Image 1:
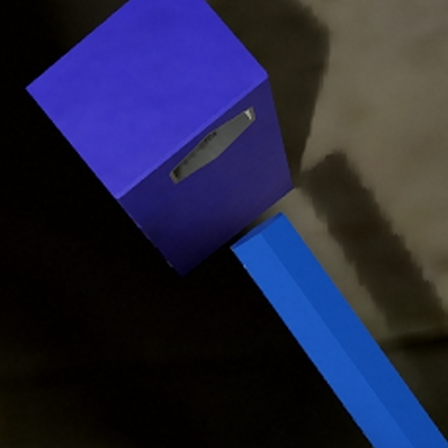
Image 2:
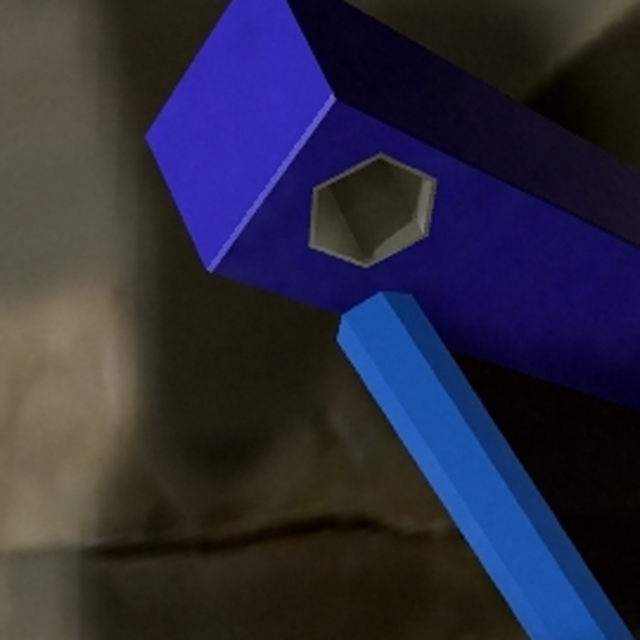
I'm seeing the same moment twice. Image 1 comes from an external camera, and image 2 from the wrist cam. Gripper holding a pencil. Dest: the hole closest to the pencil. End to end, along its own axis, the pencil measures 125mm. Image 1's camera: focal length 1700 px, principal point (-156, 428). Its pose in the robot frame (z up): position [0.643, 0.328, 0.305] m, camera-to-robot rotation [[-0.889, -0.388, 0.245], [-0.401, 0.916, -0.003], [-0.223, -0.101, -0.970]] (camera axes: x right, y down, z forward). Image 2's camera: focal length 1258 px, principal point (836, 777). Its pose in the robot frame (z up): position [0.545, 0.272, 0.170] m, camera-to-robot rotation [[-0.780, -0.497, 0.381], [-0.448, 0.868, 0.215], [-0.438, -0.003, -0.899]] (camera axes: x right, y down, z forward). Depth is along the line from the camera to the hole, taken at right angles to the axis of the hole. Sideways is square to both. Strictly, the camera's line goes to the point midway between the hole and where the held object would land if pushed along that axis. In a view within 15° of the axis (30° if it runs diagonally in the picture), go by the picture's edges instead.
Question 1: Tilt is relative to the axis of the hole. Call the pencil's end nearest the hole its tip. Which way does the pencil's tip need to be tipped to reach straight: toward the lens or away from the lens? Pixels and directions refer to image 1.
Away from the lens, by 15°.
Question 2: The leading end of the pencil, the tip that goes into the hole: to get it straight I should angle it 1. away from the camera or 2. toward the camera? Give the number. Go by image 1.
1
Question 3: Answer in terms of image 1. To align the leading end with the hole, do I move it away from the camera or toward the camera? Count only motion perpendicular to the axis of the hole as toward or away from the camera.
Away
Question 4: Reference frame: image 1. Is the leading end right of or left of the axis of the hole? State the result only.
Left
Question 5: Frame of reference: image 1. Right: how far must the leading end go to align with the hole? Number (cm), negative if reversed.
0.27
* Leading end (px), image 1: (256, 230)
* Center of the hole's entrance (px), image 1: (212, 146)
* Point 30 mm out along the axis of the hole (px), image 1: (351, 311)
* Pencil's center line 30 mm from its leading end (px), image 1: (383, 407)
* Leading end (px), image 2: (374, 316)
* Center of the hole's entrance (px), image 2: (373, 213)
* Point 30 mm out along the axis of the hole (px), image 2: (479, 425)
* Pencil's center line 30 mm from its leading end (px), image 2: (526, 552)
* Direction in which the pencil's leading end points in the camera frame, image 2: [-0.54, -0.84, -0.04]
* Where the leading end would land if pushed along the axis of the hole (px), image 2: (326, 219)
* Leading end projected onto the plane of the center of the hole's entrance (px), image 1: (192, 153)
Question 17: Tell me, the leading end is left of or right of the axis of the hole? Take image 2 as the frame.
Left
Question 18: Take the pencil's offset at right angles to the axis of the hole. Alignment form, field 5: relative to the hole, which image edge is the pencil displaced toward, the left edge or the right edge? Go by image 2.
Left edge
